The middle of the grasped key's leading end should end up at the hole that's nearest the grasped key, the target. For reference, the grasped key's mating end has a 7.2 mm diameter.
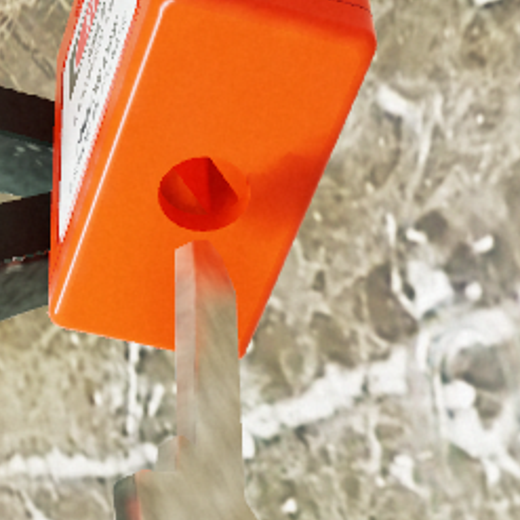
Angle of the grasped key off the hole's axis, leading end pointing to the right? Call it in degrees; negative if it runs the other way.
1

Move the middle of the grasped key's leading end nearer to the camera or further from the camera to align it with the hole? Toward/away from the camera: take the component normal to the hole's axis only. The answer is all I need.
nearer

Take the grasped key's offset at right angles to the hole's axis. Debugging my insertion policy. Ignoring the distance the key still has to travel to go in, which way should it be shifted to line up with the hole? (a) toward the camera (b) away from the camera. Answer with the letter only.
a
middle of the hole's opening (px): (203, 194)
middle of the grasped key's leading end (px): (205, 252)
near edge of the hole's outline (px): (201, 156)
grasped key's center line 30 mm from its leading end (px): (210, 489)
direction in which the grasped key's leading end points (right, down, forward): [-0.03, -0.70, 0.72]
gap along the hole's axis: 4.8 mm
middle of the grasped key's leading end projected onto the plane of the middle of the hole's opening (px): (203, 220)
